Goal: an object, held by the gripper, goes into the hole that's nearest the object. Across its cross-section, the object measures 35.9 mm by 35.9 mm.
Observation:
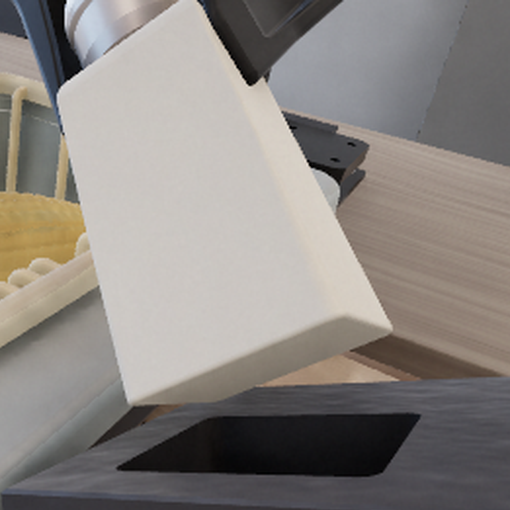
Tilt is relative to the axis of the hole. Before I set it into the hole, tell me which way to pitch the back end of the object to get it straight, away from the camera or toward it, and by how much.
Toward the camera by 14°
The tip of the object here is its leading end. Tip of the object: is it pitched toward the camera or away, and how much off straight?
Toward, 14°
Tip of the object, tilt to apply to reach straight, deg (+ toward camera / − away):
-14°
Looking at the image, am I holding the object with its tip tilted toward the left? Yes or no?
No
